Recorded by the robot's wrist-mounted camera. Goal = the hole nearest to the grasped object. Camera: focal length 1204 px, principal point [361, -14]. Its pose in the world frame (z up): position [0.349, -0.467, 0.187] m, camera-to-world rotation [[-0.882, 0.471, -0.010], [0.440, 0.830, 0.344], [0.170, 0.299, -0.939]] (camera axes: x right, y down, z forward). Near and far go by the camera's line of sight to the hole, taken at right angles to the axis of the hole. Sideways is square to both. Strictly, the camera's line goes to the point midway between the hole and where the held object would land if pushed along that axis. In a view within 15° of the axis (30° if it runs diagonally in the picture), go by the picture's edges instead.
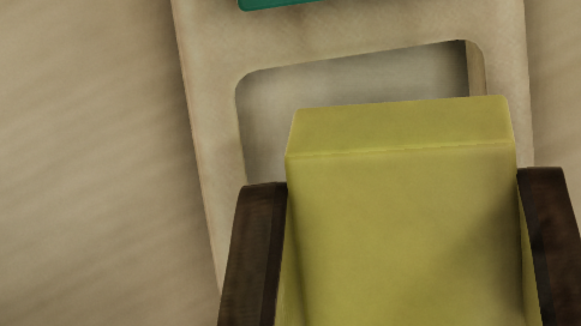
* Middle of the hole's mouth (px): [371, 167]
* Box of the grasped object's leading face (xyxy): [293, 91, 517, 292]
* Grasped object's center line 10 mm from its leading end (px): [407, 228]
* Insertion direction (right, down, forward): [-0.17, -0.30, 0.94]
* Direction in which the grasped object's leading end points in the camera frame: [0.04, -0.31, 0.95]
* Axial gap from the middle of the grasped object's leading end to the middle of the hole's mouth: 10.2 mm
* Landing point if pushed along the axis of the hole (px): [394, 166]
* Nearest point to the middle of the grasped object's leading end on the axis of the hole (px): [383, 196]

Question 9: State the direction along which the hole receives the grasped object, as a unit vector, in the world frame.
[0.00, 0.00, -1.00]

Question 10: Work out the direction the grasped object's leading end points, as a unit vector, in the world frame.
[-0.19, 0.09, -0.98]

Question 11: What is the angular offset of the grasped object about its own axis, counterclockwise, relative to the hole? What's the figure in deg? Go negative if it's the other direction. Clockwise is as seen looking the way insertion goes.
-0.6

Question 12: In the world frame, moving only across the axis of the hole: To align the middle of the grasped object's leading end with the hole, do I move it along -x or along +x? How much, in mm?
3.4 mm +x

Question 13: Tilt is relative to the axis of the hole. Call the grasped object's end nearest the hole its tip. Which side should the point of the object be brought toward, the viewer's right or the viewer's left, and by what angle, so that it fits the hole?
The viewer's left, 11.4°

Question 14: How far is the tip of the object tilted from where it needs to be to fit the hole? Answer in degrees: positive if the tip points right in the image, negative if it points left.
+11.4°

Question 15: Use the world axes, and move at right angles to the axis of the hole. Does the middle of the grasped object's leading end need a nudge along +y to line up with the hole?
No

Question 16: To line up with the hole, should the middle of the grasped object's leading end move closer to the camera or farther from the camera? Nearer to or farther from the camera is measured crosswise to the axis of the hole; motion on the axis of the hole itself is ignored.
Closer

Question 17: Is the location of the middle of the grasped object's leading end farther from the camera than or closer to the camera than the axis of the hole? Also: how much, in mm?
1.5 mm farther

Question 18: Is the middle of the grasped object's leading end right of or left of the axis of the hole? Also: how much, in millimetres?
3.5 mm right

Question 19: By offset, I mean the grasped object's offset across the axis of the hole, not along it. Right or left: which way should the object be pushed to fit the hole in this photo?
It should be pushed to the left.
